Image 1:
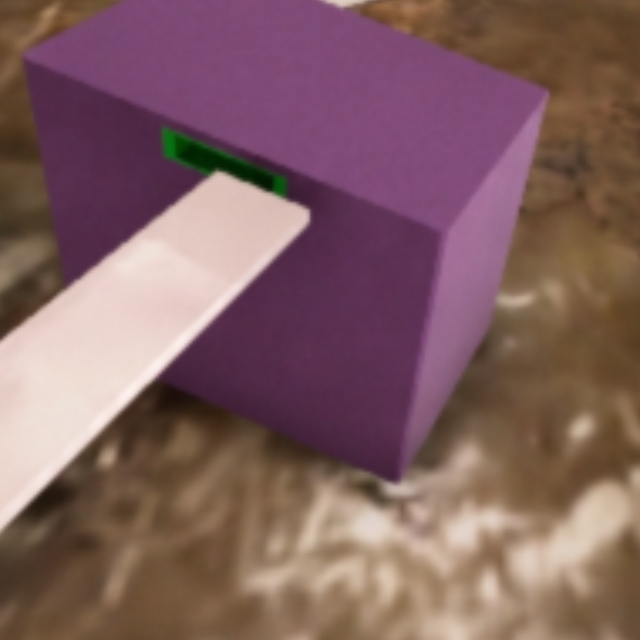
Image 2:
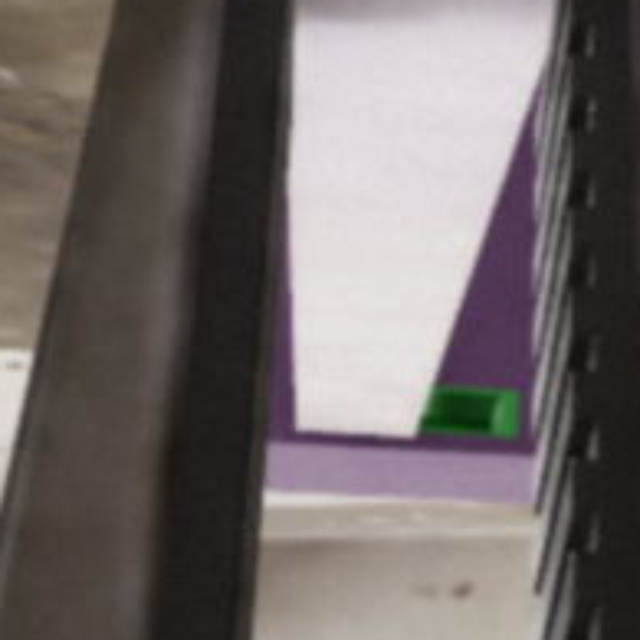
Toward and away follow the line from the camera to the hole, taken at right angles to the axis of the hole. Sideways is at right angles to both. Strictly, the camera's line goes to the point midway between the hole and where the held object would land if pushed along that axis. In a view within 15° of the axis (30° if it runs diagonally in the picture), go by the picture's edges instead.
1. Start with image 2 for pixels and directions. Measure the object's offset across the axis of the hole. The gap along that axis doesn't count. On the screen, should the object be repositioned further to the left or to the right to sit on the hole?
It should be repositioned further to the right.
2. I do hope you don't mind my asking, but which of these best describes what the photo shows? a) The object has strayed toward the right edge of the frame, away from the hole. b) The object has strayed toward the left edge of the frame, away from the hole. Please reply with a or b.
b
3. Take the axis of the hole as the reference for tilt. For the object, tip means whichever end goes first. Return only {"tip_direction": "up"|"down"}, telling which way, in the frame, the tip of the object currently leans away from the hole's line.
{"tip_direction": "up"}
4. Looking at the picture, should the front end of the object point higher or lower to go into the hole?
lower
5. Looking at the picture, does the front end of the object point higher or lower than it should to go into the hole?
higher
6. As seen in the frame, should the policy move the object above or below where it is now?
Above
